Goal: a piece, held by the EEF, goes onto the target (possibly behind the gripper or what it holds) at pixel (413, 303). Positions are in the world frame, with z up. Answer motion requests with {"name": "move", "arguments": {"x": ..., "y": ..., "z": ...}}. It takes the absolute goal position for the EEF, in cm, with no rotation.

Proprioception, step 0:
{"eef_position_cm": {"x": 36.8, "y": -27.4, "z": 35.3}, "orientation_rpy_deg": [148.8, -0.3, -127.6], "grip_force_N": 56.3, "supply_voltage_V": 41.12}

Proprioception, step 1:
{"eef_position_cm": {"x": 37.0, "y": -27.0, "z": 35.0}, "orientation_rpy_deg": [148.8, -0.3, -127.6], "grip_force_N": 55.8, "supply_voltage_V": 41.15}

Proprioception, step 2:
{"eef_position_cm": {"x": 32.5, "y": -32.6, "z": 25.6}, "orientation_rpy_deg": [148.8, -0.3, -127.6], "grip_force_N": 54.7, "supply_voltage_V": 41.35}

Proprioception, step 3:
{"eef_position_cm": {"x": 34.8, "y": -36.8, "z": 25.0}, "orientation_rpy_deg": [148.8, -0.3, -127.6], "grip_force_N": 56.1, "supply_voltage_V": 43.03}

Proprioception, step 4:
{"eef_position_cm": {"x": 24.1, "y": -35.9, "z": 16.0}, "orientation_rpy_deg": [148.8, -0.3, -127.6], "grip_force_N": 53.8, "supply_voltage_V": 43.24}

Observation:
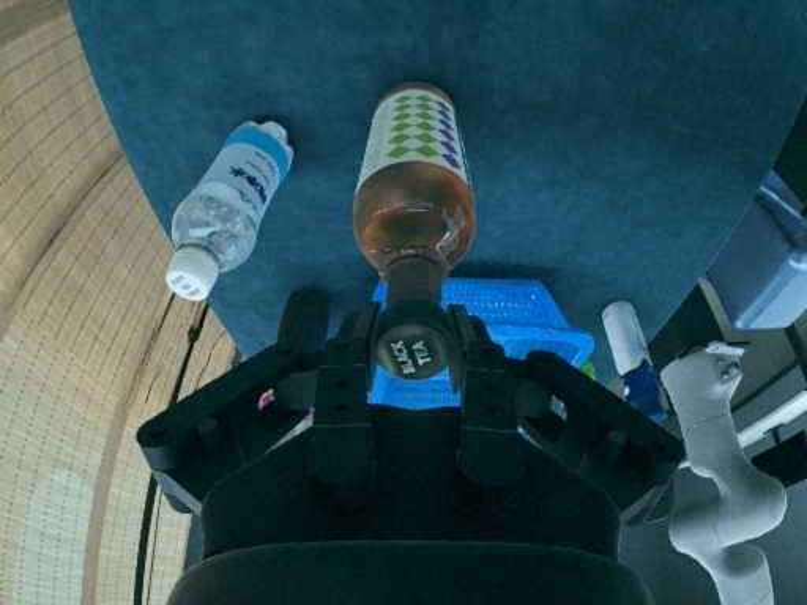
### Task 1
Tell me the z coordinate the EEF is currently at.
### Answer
16.0
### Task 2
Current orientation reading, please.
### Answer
[148.8, -0.3, -127.6]
